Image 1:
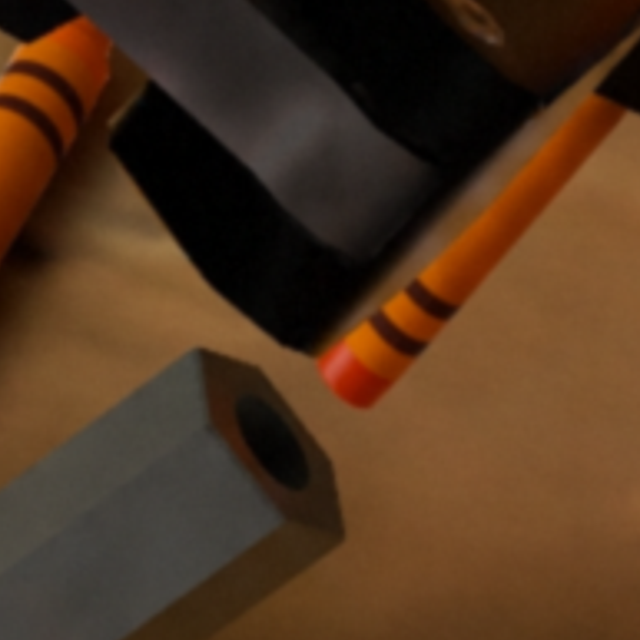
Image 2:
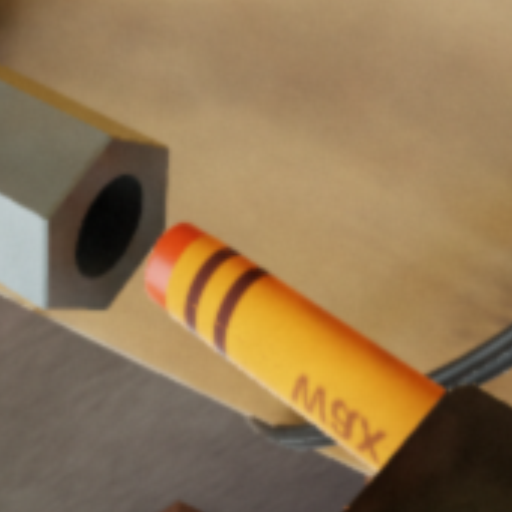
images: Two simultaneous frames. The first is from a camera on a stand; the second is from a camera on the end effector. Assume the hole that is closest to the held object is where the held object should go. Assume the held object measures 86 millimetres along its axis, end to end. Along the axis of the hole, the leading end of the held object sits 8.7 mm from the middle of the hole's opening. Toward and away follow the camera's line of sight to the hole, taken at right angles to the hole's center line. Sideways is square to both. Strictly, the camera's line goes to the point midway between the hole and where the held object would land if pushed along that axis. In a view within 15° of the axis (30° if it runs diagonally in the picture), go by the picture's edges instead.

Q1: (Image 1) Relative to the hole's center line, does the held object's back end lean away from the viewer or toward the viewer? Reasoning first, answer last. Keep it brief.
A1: If it were straight, the held object would be seen about 71° from end-on
It's seen about 68° from end-on
Its back end leans 71 - 68 = 3° toward the viewer, so its leading end points away from the viewer
Final answer: Toward

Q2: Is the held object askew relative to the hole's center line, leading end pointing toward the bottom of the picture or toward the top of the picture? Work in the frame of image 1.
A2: Down

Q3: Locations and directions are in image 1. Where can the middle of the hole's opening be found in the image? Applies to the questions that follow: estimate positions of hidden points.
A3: [272, 442]

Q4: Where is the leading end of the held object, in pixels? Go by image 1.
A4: [342, 382]

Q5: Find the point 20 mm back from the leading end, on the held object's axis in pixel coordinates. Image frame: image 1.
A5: [478, 223]

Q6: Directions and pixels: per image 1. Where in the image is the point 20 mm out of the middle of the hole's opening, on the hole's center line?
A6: [443, 318]

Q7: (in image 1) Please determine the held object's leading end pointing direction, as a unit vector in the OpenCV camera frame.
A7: [-0.60, 0.71, 0.37]

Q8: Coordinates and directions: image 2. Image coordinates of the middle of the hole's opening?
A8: [109, 226]

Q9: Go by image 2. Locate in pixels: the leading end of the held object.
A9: [168, 258]

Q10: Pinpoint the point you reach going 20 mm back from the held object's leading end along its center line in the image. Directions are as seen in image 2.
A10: [297, 350]

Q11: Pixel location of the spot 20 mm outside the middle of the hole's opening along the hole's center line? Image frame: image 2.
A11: [256, 307]

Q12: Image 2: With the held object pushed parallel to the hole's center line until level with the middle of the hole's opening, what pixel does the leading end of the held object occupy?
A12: [107, 224]

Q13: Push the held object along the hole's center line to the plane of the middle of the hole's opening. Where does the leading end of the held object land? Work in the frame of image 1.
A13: [268, 436]

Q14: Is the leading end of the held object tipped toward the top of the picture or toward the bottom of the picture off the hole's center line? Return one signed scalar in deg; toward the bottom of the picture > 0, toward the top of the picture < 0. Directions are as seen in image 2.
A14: -5
